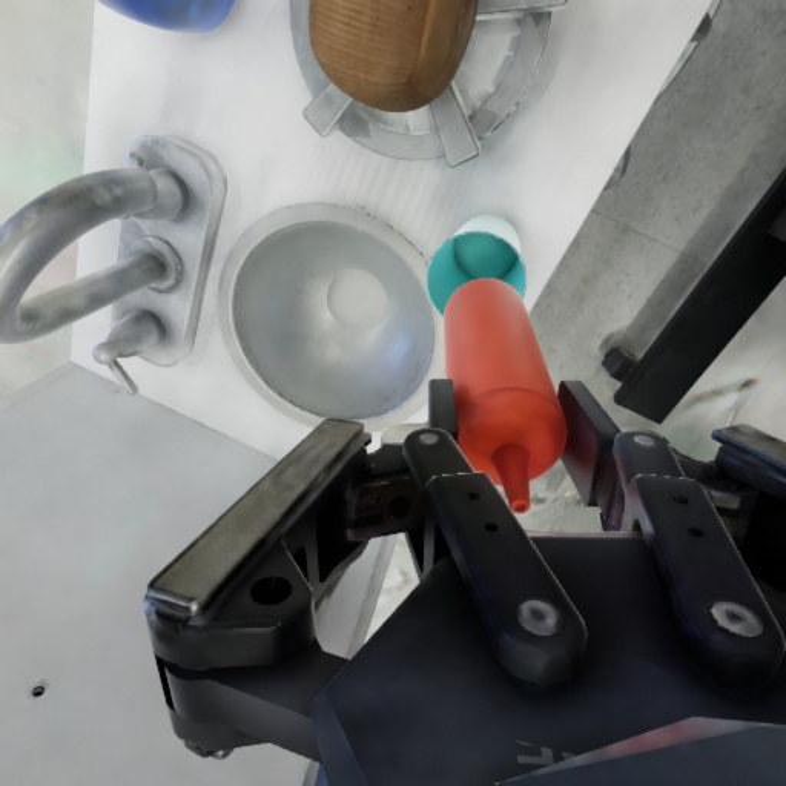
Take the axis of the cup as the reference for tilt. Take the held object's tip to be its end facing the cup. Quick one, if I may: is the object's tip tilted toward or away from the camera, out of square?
Toward
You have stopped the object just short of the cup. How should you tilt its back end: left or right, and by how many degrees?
Left, 10°
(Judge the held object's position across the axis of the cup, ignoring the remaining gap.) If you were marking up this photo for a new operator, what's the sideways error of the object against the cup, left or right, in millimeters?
Right, 8 mm
